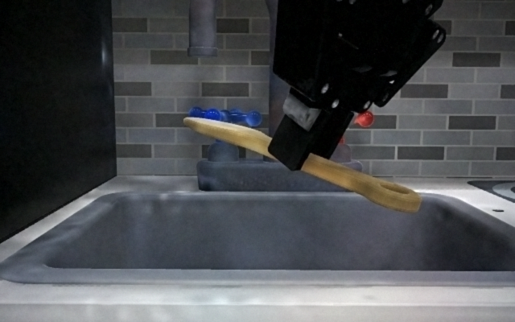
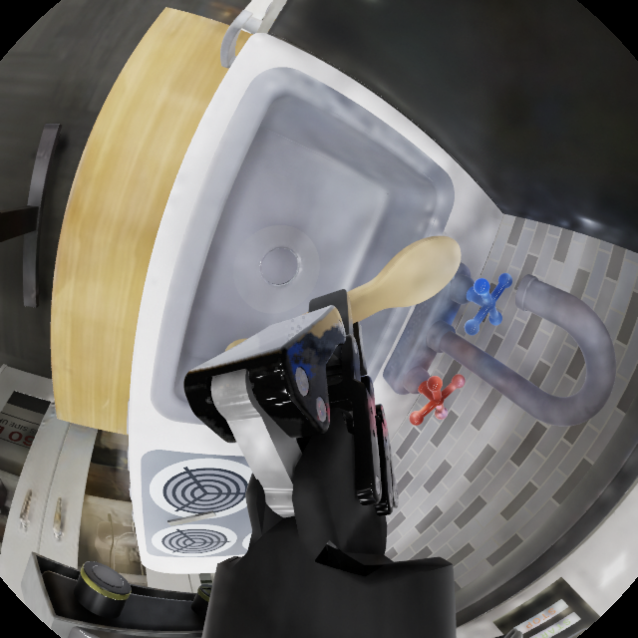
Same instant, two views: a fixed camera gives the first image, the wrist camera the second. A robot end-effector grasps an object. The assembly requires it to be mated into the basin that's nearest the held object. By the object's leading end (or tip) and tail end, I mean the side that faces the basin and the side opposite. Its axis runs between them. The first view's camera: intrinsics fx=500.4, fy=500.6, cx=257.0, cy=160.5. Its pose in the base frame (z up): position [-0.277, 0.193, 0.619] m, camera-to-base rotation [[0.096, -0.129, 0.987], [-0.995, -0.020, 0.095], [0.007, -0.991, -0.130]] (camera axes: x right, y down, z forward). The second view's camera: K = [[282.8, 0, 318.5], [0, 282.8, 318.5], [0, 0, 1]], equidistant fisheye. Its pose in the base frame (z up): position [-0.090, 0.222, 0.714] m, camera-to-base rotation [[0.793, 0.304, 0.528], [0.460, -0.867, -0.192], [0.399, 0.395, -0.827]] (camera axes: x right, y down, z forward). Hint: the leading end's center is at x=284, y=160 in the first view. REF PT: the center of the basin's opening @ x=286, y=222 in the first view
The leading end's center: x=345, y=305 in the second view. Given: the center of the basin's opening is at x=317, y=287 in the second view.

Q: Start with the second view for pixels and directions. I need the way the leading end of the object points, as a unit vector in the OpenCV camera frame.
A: [-0.23, -0.57, 0.79]

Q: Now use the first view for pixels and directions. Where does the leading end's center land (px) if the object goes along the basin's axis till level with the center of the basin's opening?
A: x=283, y=221

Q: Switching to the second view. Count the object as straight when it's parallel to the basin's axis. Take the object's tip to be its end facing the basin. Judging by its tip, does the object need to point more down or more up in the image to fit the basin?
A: down

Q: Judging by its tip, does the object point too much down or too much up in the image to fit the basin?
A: up

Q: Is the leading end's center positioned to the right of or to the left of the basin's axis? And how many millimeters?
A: 2.3 mm right

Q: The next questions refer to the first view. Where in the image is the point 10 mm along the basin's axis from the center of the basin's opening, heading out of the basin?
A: x=286, y=205

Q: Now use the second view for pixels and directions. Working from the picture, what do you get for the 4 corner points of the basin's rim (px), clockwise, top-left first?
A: x=277, y=81, x=447, y=191, x=341, y=420, x=168, y=406

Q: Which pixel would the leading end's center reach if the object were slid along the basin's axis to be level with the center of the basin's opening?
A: x=320, y=286

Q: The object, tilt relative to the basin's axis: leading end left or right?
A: right

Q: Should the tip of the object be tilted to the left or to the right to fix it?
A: The tip should be tilted to the left.

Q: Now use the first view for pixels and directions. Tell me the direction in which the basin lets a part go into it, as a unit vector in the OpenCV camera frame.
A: [-0.01, 0.99, 0.13]
